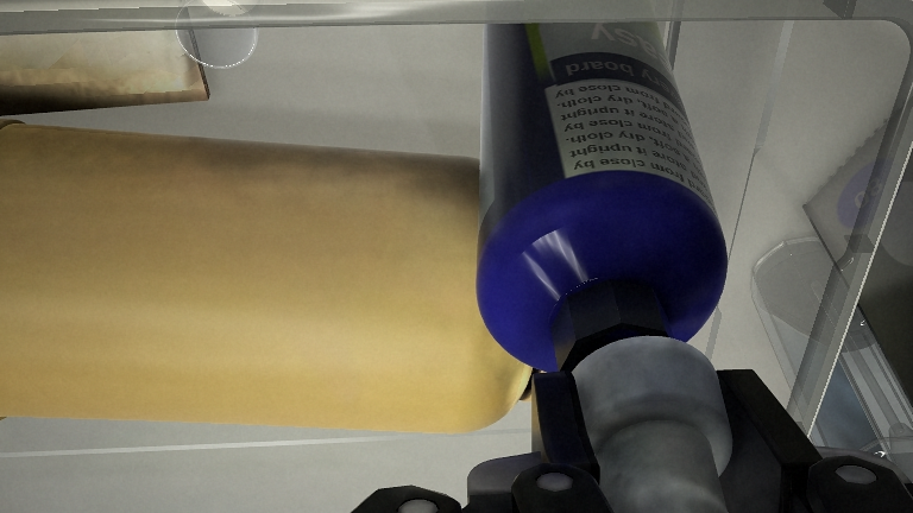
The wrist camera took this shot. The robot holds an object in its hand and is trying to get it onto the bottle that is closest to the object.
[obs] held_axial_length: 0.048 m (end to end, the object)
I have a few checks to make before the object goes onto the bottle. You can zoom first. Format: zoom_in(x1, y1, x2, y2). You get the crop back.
zoom_in(460, 223, 750, 513)
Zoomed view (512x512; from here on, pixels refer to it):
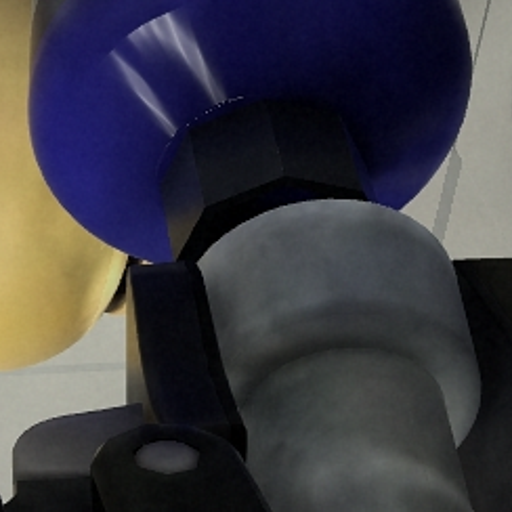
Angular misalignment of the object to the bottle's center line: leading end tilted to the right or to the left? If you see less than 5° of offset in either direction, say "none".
none
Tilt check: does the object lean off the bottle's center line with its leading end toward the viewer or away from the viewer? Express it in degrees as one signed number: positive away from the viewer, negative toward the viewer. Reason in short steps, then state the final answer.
If it were straight, the object would be seen about 50° from end-on
It's seen about 45° from end-on
Its rear end leans 50 - 45 = 5° toward the viewer, so its leading end points away from the viewer
Final answer: +5
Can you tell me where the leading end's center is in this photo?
(316, 302)
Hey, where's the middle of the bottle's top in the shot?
(282, 253)
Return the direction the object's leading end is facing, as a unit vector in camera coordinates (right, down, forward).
[-0.02, -0.57, 0.82]
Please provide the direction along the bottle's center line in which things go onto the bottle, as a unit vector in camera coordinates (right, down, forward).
[-0.06, -0.64, 0.76]
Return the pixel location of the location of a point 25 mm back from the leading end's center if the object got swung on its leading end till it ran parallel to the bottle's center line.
(373, 511)
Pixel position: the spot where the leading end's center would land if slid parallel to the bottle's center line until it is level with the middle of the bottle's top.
(302, 249)
